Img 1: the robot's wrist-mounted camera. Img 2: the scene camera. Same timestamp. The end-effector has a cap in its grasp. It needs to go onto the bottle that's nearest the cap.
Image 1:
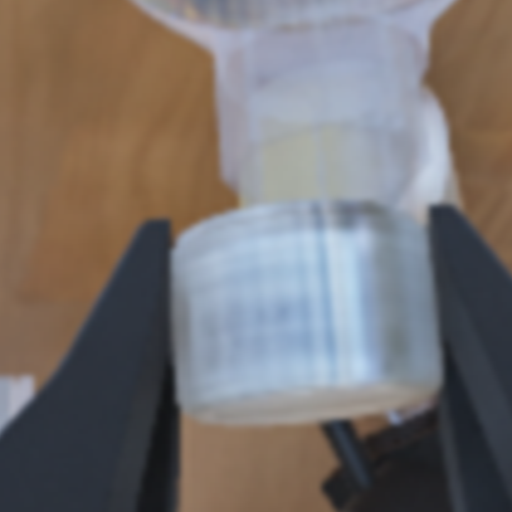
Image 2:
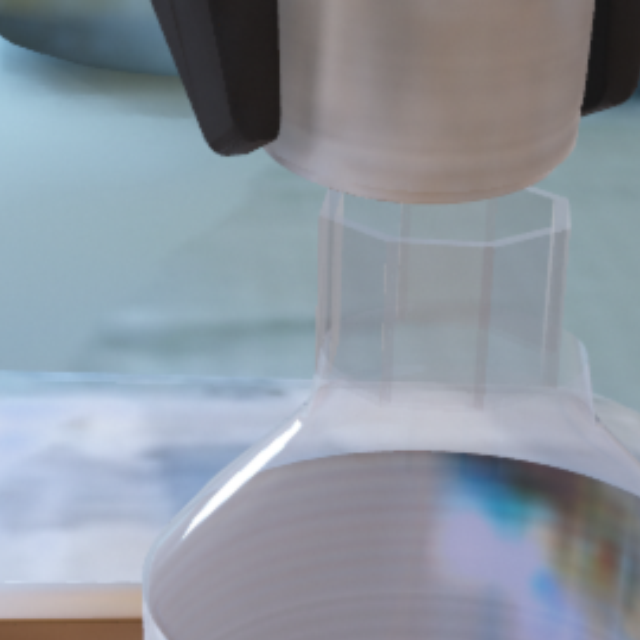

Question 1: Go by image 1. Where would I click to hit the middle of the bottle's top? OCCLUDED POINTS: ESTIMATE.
[327, 171]

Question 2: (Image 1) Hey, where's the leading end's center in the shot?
[296, 230]

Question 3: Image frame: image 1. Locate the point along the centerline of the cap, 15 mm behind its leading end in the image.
[308, 366]

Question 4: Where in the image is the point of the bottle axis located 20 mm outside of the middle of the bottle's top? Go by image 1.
[347, 339]

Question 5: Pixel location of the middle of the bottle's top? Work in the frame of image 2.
[445, 206]

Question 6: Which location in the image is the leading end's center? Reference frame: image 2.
[408, 141]

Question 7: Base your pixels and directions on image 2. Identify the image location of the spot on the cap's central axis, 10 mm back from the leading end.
[418, 33]

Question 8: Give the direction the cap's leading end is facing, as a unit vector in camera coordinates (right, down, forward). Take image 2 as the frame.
[-0.05, 0.83, 0.55]

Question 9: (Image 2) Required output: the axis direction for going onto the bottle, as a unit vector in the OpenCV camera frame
[-0.02, 0.91, 0.41]

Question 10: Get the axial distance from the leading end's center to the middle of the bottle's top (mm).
7 mm

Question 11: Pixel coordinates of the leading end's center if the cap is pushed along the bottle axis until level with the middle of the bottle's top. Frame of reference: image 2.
[405, 212]

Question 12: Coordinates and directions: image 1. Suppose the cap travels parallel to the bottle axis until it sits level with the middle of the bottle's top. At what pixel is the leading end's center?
[291, 177]

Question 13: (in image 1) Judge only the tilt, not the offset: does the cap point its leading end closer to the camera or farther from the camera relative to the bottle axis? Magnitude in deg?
closer, 10°

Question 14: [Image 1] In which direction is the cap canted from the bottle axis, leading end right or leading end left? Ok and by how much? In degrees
right, 1°

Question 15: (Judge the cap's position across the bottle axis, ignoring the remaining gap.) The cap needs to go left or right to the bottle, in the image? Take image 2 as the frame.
Right

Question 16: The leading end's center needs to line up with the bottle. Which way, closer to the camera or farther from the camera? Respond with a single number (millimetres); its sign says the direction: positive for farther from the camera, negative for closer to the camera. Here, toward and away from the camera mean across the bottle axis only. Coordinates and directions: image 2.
2

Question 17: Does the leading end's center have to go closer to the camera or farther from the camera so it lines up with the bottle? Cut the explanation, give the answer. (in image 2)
farther
